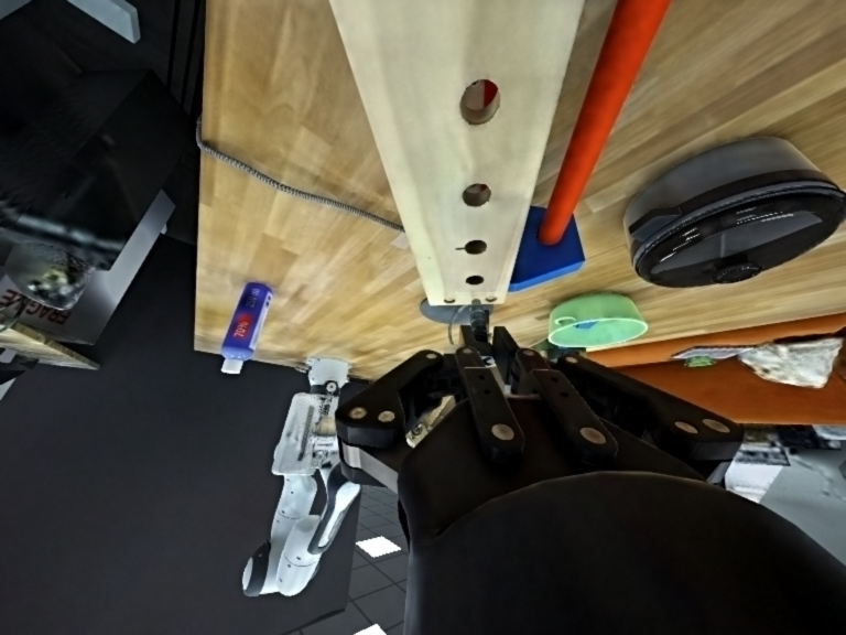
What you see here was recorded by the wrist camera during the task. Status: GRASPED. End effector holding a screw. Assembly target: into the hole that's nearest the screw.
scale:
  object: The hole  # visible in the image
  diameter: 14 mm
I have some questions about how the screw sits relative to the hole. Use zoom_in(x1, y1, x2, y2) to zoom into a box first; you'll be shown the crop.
zoom_in(410, 220, 530, 340)
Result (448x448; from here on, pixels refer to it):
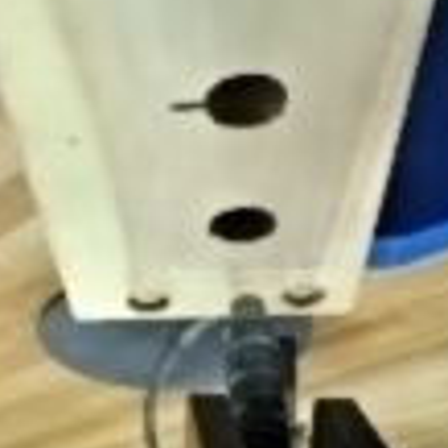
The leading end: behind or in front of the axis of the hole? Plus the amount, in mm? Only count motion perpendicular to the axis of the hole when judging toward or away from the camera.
3.4 mm behind
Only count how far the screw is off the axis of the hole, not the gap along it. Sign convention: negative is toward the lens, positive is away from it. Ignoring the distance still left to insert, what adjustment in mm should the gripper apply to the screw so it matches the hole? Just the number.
-3.4
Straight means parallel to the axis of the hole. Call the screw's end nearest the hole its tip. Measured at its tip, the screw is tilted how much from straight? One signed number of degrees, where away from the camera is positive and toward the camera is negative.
+12°
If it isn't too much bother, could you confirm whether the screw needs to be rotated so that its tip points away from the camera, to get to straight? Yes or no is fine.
No
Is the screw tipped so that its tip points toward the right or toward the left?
Its tip points toward the left.
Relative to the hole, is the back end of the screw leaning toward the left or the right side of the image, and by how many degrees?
Toward the right side, 3 degrees
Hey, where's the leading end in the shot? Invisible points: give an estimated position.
(246, 305)
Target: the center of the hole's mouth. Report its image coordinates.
(243, 226)
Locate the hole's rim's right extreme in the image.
(277, 224)
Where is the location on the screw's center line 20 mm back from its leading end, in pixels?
(254, 384)
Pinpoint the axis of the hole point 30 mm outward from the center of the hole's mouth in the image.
(247, 356)
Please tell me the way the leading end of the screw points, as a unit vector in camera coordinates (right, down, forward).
[0.05, -0.81, 0.58]
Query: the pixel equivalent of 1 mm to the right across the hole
4.8
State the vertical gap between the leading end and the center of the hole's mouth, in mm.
16.8
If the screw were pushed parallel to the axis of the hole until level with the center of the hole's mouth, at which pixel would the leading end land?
(244, 234)
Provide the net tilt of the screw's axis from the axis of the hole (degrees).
12
